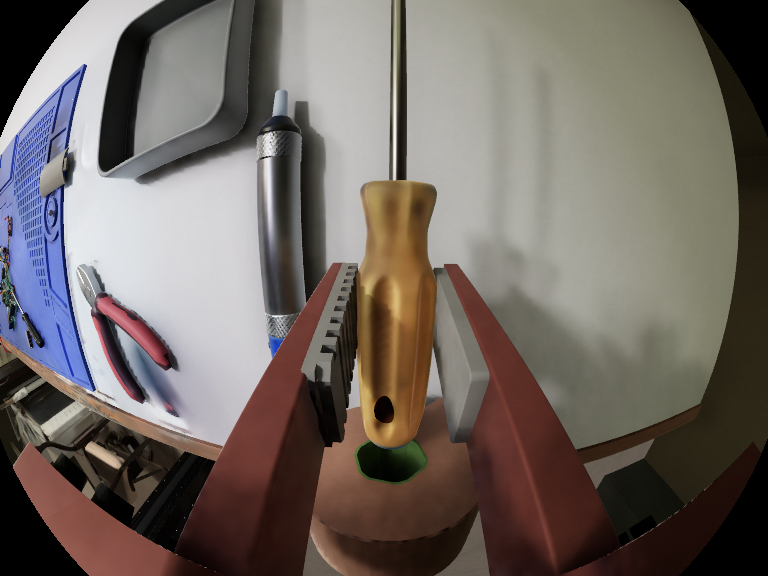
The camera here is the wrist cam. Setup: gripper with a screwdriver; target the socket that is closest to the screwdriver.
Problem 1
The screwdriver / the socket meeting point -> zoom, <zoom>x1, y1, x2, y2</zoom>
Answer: <zoom>180, 180, 570, 570</zoom>
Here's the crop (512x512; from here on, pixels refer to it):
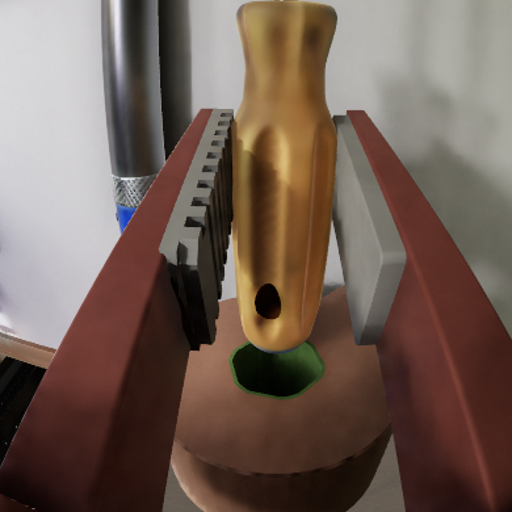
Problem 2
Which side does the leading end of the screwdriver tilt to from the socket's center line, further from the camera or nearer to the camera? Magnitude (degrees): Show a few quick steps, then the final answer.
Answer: Leading end at (276, 338)
50 mm back along its center line: (283, 147)
If it were straight, that would be at (278, 144)
The difference has a component of 2.7 px nearer to the camera
At about 1.14 px/mm, that's 2.7 / 1.14 = 2.4 mm
Its back end leans asin(2.4 / 50) = 3° that way, so its leading end points further from the camera
Answer: 3° further
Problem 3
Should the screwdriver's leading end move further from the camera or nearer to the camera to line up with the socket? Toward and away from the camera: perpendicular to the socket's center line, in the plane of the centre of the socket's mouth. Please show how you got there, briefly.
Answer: Leading end at (276, 338), socket at (276, 363)
Gap along the axis ≈ 3.6 mm
Pushed straight in, it lands at (276, 348)
Its miss has a component of 15.5 px further from the camera
Scale that way ≈ 2.68 px/mm
Offset = 15.5 / 2.68 = 5.8 mm
Answer: nearer
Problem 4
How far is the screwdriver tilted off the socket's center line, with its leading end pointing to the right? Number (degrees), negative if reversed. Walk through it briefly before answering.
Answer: Leading end at (276, 338)
50 mm back along its center line: (283, 147)
If it were straight, that would be at (278, 144)
The difference has a component of 5.1 px to the right
At about 5.11 px/mm, that's 5.1 / 5.11 = 1.0 mm
Its back end leans asin(1.0 / 50) = 1° that way, so its leading end points to the left
Answer: -1
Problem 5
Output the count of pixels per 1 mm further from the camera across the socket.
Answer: 2.8
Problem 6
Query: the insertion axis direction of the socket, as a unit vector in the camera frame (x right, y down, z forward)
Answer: [0.00, 0.98, 0.21]
